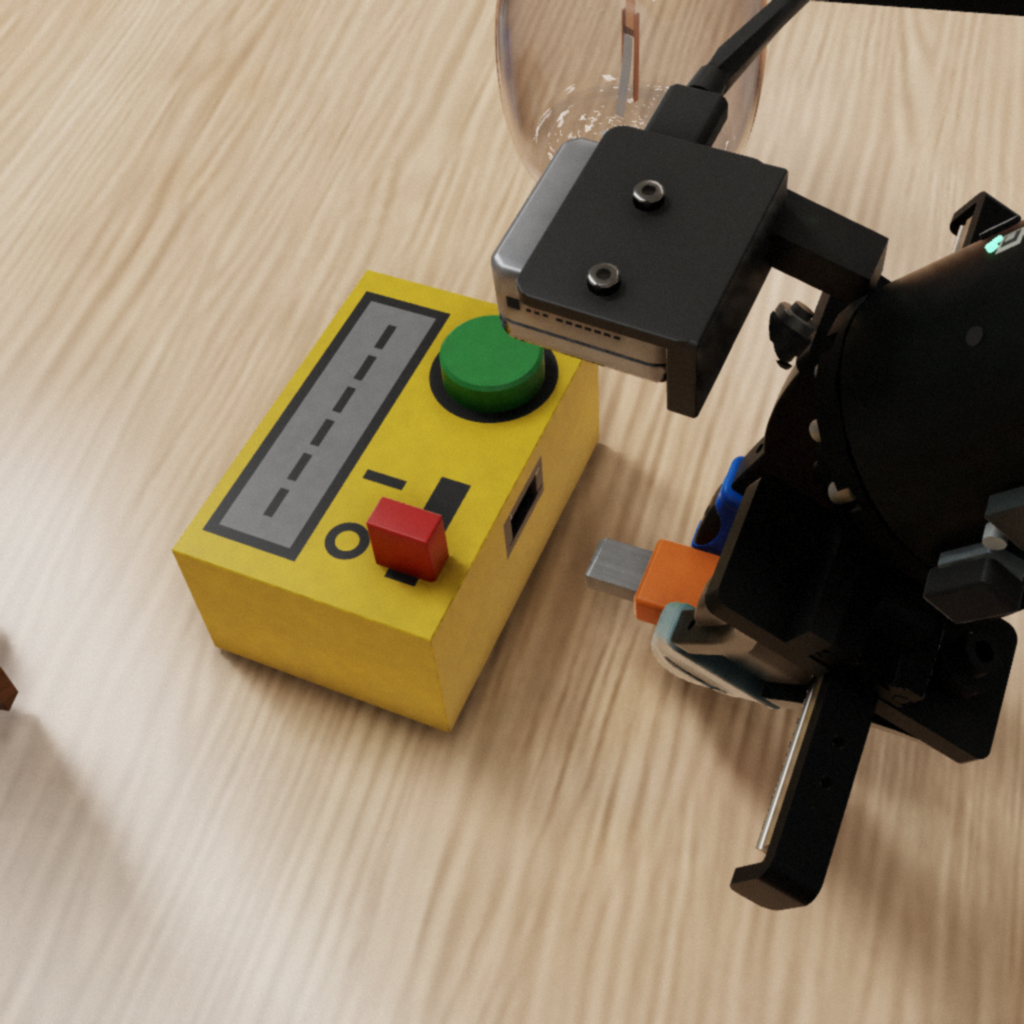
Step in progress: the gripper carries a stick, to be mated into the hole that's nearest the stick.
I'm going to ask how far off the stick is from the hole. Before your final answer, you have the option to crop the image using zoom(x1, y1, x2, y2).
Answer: zoom(410, 330, 750, 670)
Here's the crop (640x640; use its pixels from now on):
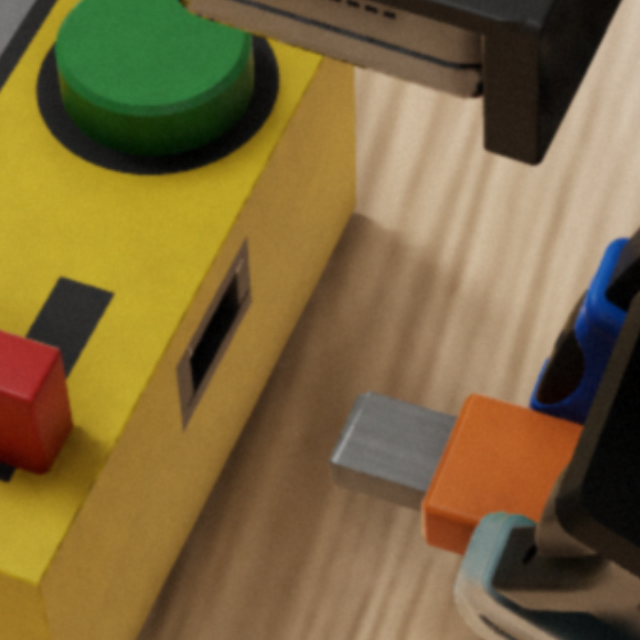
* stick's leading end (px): [343, 435]
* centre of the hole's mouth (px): [214, 333]
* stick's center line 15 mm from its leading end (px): [451, 467]
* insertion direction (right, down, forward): [-0.92, -0.29, 0.28]
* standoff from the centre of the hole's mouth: 21.9 mm
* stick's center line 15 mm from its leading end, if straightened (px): [450, 469]
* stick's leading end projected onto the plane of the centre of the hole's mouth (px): [191, 387]
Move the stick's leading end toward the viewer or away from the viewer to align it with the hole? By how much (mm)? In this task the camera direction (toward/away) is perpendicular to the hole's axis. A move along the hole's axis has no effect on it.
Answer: 3.0 mm away
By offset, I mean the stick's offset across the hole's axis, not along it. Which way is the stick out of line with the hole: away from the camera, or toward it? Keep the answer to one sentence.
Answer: It is out of line toward the camera.
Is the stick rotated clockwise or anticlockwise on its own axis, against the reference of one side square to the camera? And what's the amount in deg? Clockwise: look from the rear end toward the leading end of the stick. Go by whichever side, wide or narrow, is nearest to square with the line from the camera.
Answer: 30 deg clockwise
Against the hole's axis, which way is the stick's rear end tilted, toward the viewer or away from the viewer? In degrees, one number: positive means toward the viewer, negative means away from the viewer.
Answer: 0
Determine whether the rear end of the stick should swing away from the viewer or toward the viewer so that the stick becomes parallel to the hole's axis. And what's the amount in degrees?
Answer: 0 deg
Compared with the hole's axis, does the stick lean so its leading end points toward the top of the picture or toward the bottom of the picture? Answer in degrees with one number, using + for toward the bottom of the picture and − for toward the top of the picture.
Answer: 1
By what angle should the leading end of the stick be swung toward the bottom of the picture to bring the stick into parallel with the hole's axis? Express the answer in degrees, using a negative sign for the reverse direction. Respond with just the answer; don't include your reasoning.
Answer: -1
